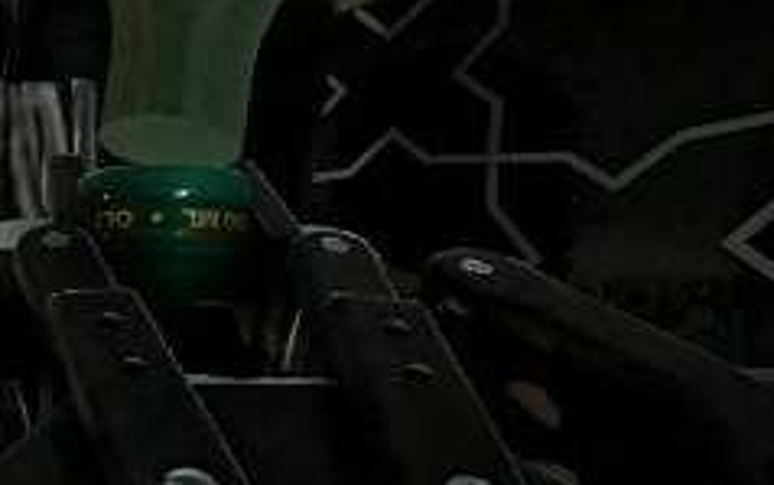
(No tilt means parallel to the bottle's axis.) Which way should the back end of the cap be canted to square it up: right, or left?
It should be canted left.
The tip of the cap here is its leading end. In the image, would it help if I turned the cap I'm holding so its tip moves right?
Yes
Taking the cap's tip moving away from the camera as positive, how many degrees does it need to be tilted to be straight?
10°
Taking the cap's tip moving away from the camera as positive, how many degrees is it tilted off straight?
-10°
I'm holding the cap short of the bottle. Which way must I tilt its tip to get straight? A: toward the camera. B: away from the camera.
B
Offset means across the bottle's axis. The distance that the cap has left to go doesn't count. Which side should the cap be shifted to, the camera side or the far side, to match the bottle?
The camera side, 6.9 mm.
